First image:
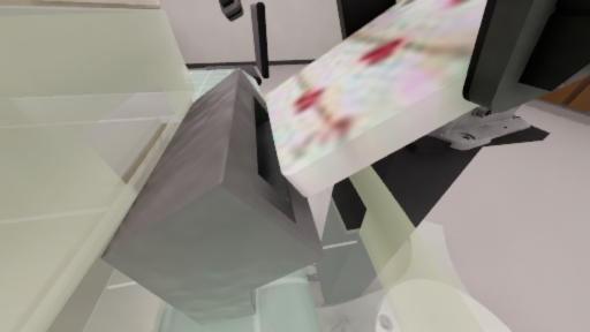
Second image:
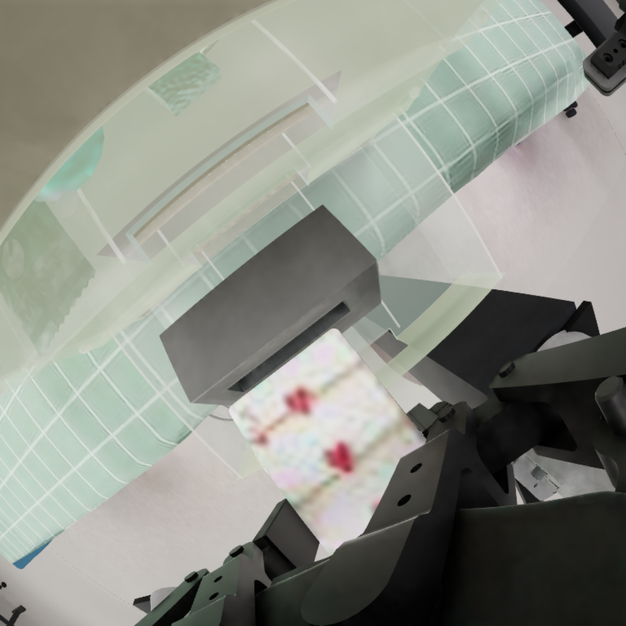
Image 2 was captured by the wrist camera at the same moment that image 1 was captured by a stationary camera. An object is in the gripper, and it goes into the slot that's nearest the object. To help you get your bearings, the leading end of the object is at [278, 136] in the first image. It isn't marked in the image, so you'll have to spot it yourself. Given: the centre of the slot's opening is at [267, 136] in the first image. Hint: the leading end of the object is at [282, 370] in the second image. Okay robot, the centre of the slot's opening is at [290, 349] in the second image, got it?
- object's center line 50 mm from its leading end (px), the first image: [401, 57]
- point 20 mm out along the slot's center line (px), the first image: [307, 110]
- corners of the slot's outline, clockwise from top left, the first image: [253, 95], [271, 118], [289, 202], [258, 174]
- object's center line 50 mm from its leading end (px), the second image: [353, 468]
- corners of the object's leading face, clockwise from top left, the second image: [227, 408], [332, 325], [337, 331], [240, 408]
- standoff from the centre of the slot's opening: 5.7 mm
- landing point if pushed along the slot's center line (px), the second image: [275, 359]
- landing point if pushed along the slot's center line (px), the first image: [266, 143]
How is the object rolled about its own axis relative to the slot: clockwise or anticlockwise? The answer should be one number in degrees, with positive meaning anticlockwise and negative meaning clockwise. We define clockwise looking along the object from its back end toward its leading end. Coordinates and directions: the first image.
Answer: 1
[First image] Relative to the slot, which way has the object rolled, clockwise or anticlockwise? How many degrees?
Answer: anticlockwise, 1 deg
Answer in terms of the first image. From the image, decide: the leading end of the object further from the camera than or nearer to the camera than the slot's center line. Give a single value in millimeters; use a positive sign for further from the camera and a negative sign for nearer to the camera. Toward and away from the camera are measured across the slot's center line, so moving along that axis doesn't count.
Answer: -7.4
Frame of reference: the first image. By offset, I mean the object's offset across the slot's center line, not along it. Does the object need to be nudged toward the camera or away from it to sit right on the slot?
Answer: Away from it
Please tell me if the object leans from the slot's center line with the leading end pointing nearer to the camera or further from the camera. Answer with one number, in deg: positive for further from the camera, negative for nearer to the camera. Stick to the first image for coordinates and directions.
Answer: -1
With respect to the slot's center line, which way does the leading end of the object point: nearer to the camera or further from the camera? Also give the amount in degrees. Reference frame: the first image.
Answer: nearer, 1 deg
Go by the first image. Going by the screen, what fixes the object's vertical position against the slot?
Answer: Bring it higher
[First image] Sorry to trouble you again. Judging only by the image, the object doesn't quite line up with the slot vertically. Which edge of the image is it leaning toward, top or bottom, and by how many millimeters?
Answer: Bottom, 2.4 mm
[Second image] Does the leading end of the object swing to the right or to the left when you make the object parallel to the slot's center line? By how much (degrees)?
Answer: right, 1 deg
